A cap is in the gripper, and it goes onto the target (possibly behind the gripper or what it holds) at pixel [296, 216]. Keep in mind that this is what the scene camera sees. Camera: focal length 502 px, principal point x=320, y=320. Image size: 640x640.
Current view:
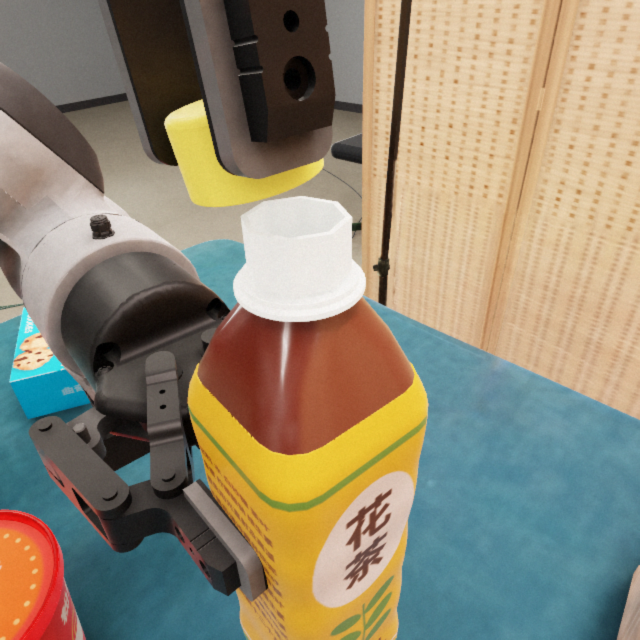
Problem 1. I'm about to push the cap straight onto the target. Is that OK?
Not yet. Swing the cap's top 11° right and 3° closer to the camera, pivoting on its lower end. Move the cap 8.1 mm right and 3.6 mm closer to the camera. Then push it straight on.
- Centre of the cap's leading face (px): x=257, y=179
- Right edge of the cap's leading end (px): x=324, y=162
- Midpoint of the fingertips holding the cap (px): x=226, y=128
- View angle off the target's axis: 67°
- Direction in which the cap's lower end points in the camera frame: [0.22, 0.82, 0.53]
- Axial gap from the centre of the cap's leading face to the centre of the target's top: 7.9 mm
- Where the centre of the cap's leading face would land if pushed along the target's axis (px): x=260, y=212
